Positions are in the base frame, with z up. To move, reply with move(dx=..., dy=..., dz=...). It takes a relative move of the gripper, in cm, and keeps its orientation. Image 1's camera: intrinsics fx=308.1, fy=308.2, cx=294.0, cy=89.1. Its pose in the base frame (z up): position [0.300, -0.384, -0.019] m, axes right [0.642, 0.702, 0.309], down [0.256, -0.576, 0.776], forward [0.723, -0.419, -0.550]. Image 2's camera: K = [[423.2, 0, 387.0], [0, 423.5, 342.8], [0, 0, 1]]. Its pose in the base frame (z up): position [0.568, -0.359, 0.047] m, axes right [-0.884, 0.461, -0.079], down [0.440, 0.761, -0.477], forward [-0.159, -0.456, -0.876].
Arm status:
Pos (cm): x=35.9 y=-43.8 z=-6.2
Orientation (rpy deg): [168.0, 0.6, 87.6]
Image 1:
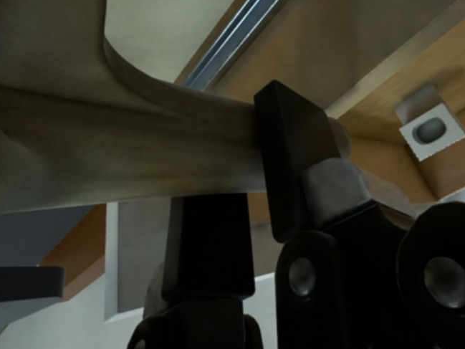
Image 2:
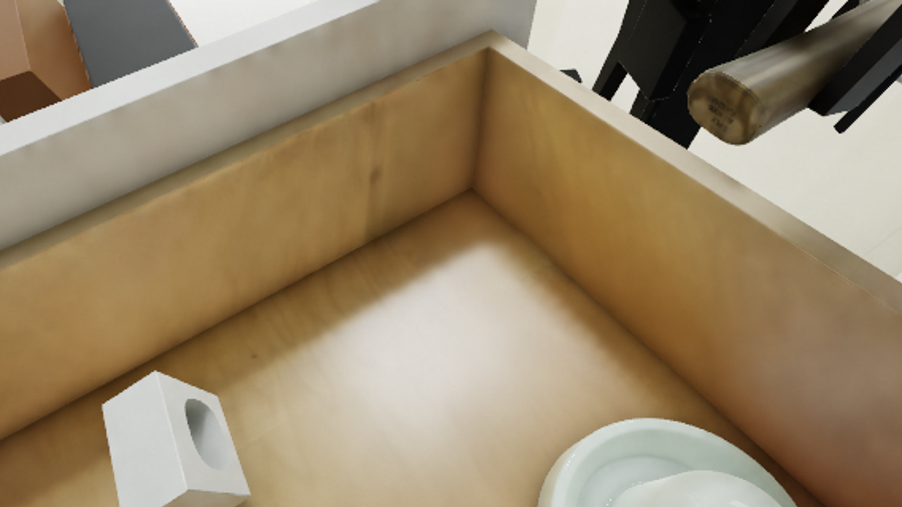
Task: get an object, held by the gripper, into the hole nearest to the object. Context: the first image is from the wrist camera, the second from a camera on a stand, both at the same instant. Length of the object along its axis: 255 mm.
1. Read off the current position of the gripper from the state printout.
x=35.9 y=-43.8 z=-6.2
